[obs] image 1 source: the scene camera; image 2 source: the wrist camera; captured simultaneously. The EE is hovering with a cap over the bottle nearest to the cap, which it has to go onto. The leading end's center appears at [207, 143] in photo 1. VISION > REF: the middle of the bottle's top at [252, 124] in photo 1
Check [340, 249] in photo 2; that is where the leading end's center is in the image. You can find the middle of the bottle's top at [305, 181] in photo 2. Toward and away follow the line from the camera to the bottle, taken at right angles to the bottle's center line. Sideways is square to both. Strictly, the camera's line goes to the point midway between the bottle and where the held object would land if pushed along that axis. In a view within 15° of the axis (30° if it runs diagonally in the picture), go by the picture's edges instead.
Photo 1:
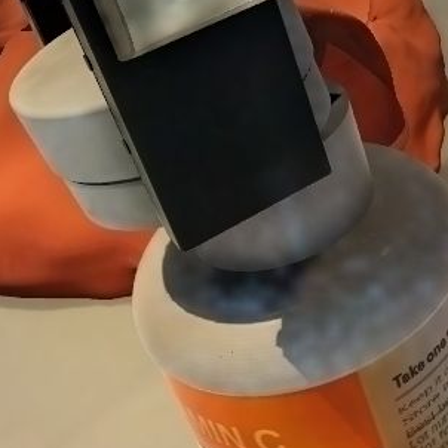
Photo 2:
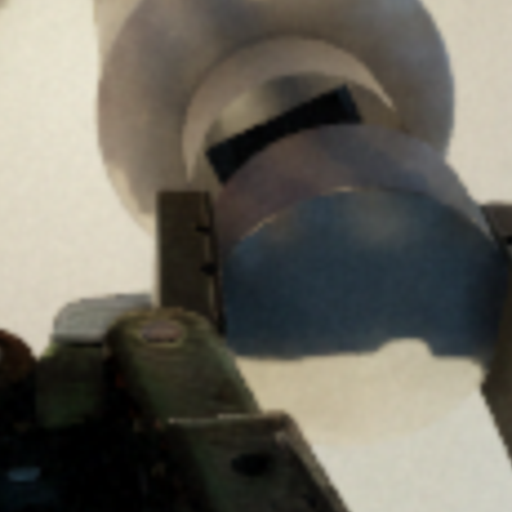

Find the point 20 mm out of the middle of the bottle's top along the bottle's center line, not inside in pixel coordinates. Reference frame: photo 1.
[210, 8]

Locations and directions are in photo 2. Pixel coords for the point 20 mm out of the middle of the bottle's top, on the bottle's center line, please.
[330, 245]

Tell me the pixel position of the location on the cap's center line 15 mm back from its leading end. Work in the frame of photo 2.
[355, 310]

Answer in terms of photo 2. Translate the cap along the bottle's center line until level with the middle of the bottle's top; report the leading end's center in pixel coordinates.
[336, 240]

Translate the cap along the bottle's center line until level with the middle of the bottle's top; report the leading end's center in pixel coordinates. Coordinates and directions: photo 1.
[214, 161]

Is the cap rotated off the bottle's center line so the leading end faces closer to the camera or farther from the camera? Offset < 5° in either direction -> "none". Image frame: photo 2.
none

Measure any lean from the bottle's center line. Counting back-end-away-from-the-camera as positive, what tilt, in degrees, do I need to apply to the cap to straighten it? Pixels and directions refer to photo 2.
-3.2 degrees

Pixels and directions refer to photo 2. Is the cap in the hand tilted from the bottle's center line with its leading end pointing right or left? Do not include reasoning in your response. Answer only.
Right

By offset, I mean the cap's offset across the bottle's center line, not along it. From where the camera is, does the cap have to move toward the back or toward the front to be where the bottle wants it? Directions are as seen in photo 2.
front

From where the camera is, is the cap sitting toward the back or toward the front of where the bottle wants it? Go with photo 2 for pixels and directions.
back
